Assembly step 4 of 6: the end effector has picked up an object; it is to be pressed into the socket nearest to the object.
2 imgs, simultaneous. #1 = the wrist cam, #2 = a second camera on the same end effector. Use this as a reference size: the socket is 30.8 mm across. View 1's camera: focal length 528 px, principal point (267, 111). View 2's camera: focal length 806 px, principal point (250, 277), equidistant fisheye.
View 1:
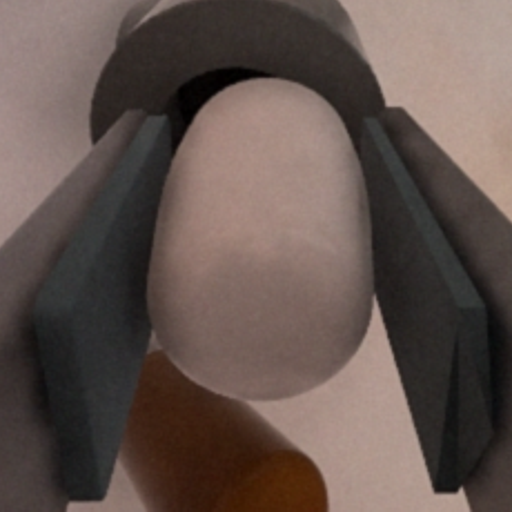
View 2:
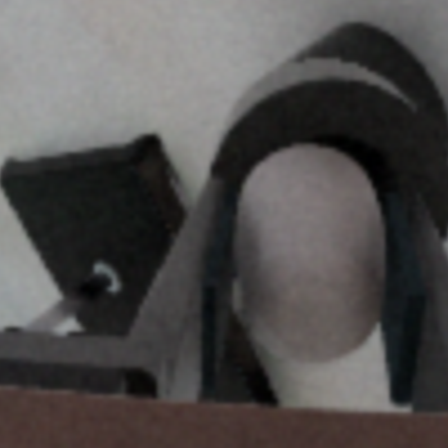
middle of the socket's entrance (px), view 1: (238, 145)
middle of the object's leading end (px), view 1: (267, 158)
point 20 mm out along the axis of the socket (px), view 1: (226, 208)
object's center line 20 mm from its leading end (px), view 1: (264, 212)
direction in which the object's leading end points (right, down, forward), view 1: [0.02, -0.30, 0.95]
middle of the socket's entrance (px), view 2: (332, 204)
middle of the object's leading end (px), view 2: (307, 208)
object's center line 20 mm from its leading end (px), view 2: (310, 251)
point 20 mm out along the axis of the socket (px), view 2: (339, 233)
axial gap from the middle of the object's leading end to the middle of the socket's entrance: 4 mm
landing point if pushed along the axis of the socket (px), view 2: (306, 202)
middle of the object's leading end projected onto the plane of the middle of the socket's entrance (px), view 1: (268, 146)
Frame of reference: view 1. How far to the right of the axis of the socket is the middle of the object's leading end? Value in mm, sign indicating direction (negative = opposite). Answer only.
6
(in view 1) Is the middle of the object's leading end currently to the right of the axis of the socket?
yes
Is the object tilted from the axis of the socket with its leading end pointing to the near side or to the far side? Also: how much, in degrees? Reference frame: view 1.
7° to the far side
